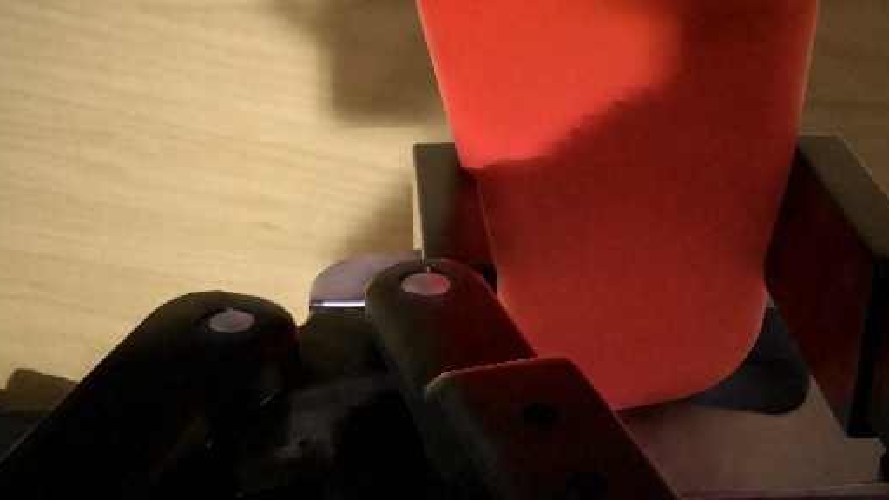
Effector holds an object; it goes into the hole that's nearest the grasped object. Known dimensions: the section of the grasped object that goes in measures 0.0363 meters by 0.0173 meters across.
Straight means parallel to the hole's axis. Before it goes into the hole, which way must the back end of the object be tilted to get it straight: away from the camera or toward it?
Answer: The back end must be tilted 3° away from the camera.
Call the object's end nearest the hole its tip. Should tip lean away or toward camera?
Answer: toward
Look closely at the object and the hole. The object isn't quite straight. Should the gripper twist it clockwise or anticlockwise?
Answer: clockwise
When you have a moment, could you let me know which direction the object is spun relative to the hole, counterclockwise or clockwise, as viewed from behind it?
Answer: Counterclockwise
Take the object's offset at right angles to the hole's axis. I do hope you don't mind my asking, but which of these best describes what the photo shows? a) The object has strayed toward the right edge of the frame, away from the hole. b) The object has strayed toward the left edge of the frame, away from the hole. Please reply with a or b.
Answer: b
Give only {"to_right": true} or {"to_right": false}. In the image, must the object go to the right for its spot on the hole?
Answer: {"to_right": true}
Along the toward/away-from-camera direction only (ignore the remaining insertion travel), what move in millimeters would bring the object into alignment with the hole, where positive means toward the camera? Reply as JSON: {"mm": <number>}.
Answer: {"mm": -5}
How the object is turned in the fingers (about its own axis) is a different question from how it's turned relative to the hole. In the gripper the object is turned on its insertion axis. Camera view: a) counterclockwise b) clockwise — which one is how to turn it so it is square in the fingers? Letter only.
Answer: b
